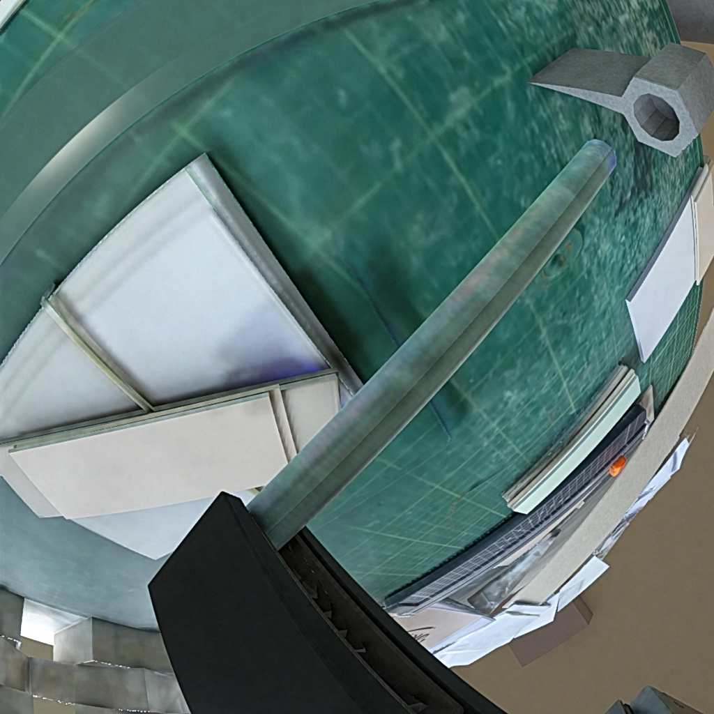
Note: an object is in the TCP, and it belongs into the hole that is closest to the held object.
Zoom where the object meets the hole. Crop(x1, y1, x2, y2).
crop(484, 0, 714, 230)
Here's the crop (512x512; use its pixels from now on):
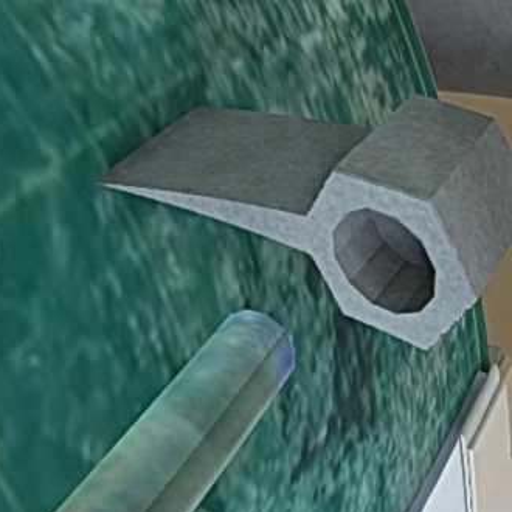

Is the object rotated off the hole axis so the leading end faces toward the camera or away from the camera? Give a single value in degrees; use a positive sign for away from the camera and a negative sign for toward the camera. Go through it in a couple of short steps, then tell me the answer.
Leading end at [262, 342]
30 mm back along its center line: [155, 476]
If it were straight, that would be at [117, 493]
The difference has a component of 31.6 px toward the camera
At about 4.65 px/mm, that's 31.6 / 4.65 = 6.8 mm
Its tail end leans asin(6.8 / 30) = 13° that way, so its leading end points away from the camera
Answer: 13

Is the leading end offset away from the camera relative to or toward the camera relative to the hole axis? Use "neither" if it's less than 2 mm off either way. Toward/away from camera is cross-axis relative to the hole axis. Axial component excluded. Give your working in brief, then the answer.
Leading end at [262, 342], hole at [383, 262]
Gap along the axis ≈ 25.0 mm
Pushed straight in, it lands at [344, 252]
Its miss has a component of 20.3 px away from the camera
Scale that way ≈ 5.25 px/mm
Offset = 20.3 / 5.25 = 3.9 mm
Answer: away

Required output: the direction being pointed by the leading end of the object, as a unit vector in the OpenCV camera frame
[0.69, -0.72, 0.08]

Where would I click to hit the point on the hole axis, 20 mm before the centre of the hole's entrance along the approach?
[323, 333]

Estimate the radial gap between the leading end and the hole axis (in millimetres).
5.9 mm
